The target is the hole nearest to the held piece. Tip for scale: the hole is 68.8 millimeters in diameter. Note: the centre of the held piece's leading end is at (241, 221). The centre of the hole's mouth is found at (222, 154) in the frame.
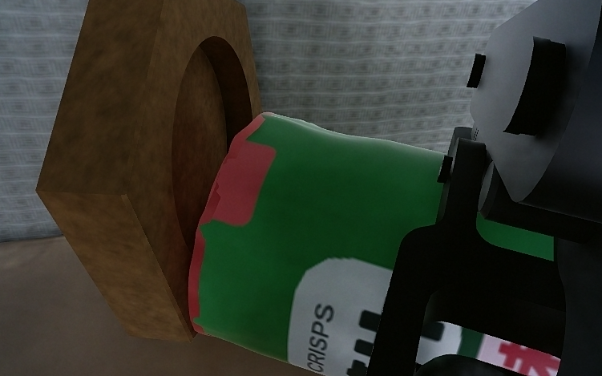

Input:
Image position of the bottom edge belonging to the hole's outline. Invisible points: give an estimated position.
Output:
(216, 266)
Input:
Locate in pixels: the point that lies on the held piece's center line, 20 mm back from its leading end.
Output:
(305, 239)
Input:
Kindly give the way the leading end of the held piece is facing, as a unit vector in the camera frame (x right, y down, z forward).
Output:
[-0.95, -0.25, 0.21]
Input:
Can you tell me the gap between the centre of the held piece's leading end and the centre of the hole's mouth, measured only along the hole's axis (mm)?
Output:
8
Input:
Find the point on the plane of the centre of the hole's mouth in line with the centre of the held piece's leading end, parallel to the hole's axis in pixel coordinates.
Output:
(216, 219)
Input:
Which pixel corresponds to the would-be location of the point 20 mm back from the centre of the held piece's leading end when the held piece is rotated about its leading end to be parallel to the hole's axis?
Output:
(308, 225)
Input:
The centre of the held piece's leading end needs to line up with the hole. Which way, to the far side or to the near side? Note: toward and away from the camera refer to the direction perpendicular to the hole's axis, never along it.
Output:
Far side
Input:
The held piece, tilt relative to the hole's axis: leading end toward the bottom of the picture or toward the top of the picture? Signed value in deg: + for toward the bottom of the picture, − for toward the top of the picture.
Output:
-12.0
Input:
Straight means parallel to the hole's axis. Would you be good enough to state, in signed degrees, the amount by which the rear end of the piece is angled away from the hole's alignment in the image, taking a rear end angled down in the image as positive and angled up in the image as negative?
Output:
+12.0°
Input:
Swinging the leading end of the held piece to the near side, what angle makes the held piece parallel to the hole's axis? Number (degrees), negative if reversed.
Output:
2.5
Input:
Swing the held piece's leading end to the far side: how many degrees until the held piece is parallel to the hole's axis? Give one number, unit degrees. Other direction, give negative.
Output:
-2.5
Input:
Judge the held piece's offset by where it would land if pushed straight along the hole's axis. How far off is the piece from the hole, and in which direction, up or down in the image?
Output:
20 mm down
